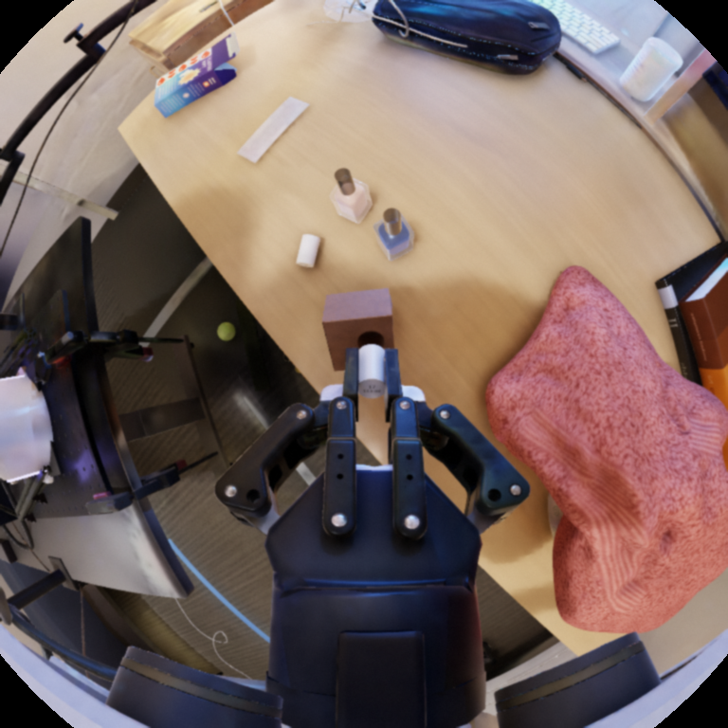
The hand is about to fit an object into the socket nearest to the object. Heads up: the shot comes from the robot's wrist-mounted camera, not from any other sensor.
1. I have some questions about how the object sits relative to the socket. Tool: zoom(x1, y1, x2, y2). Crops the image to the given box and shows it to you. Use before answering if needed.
zoom(320, 290, 440, 410)
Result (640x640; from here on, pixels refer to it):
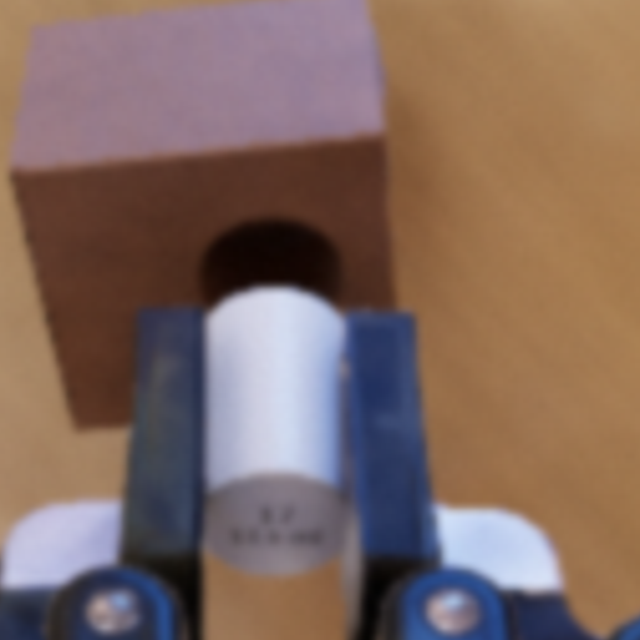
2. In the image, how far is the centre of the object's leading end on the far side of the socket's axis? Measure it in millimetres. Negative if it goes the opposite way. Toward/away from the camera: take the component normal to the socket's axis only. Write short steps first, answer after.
Leading end at (273, 344), socket at (271, 276)
Gap along the axis ≈ 19.3 mm
Pushed straight in, it lands at (269, 238)
Its miss has a component of 38.0 px nearer to the camera
Scale that way ≈ 6.3 px/mm
Offset = 38.0 / 6.3 = 6.0 mm
Answer: -6.0
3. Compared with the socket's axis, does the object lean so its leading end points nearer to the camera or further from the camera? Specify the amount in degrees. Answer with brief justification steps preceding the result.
If it were straight, the object would be seen about 42° from end-on
It's seen about 43° from end-on
Its tail end leans 43 - 42 = 1° further from the camera, so its leading end points nearer to the camera
Answer: 1° nearer
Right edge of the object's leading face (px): (350, 342)
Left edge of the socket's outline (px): (197, 279)
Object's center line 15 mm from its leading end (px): (275, 439)
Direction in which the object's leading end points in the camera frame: [0.01, -0.70, 0.71]
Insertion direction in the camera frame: [-0.01, -0.69, 0.72]
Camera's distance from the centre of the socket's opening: 21.2 cm
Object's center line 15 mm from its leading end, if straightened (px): (277, 438)
